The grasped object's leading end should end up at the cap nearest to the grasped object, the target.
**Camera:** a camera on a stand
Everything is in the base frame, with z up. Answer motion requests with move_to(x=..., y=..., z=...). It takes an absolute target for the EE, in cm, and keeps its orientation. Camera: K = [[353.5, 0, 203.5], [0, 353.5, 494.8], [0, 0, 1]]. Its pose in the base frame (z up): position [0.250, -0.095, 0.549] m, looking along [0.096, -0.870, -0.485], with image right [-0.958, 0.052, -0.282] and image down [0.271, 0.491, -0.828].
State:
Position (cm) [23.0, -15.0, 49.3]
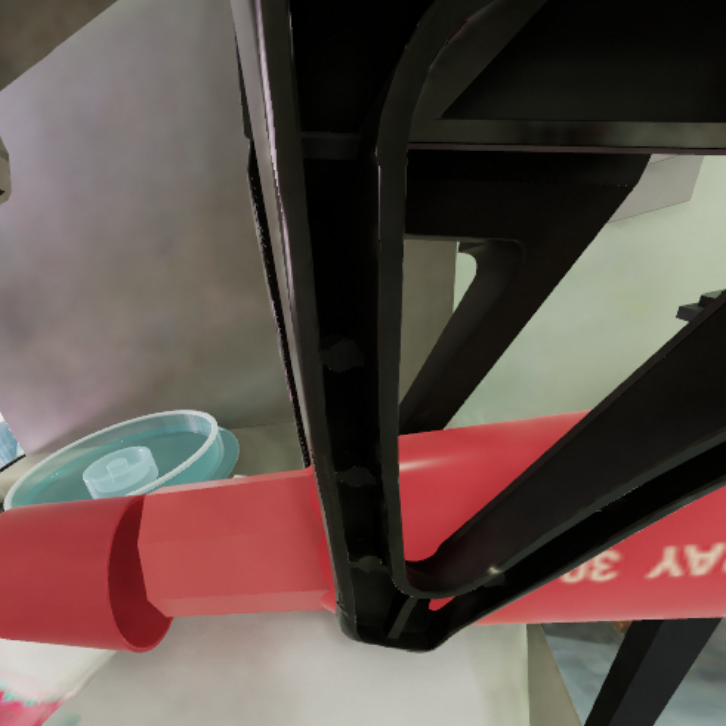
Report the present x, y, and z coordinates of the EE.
[23.0, -15.0, 49.3]

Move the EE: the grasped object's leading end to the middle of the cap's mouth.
move_to(x=23.4, y=-14.8, z=49.0)
